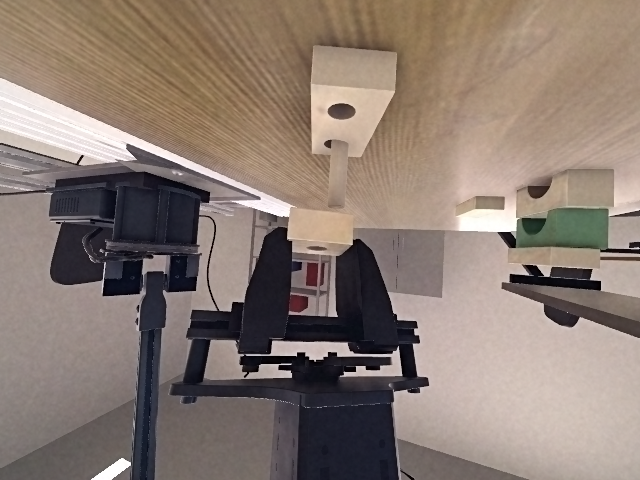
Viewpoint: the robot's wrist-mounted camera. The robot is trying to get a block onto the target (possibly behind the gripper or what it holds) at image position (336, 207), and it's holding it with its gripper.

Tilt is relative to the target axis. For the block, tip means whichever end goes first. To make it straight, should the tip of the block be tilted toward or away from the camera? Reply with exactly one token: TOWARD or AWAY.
TOWARD

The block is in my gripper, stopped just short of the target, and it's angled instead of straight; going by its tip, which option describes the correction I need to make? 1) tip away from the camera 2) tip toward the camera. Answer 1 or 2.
2

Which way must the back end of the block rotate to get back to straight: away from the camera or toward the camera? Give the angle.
Away from the camera, 12.1°

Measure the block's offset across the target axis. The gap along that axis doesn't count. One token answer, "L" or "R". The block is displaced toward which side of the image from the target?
L

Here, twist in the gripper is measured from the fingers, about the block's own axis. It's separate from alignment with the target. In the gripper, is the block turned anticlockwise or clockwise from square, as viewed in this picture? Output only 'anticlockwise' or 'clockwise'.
anticlockwise

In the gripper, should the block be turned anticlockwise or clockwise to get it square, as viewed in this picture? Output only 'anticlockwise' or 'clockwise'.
clockwise

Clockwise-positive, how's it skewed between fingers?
-9.6°
